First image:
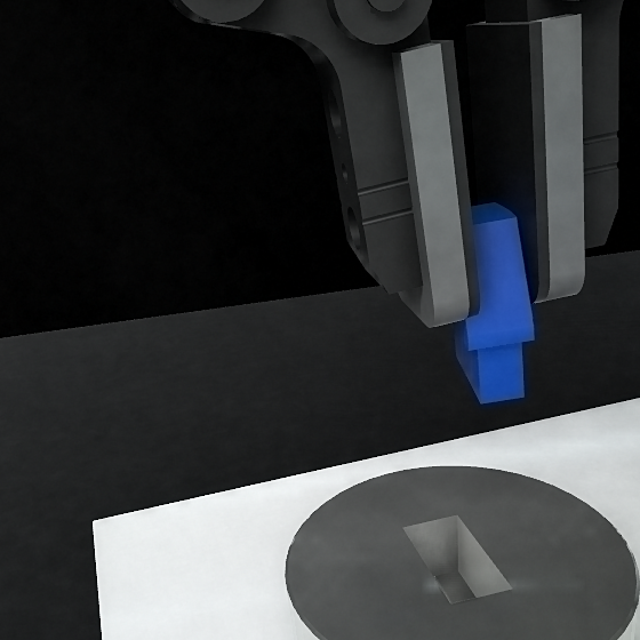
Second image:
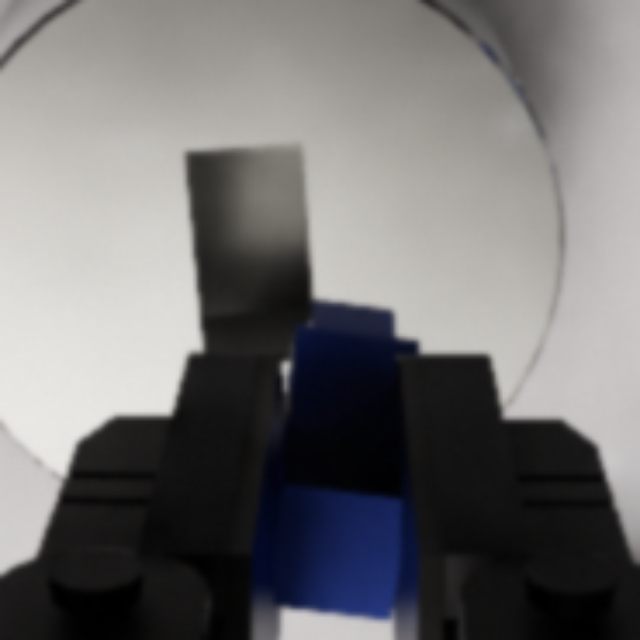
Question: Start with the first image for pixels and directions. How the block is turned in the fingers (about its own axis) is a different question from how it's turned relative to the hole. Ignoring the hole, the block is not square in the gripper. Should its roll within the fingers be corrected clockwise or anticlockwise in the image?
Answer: Anticlockwise
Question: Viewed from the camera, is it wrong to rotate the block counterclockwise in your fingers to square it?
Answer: No
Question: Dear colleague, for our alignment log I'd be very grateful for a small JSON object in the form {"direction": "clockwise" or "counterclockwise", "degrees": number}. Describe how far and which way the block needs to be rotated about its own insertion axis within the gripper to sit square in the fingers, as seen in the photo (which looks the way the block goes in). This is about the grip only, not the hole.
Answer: {"direction": "counterclockwise", "degrees": 8}
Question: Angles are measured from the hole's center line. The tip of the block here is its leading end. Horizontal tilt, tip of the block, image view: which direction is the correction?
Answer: Left
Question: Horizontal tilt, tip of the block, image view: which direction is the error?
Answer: Right
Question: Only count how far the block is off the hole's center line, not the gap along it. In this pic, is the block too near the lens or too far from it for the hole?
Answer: Too far
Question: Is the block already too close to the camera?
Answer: No
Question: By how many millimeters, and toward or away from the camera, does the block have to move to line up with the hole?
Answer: 2 mm toward the camera.
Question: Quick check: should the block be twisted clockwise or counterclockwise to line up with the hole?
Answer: counterclockwise
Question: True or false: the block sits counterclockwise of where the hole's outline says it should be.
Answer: False.
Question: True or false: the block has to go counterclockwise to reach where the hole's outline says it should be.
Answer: True.
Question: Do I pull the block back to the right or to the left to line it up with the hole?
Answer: left
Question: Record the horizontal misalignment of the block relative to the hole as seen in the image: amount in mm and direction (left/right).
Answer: 5 mm right
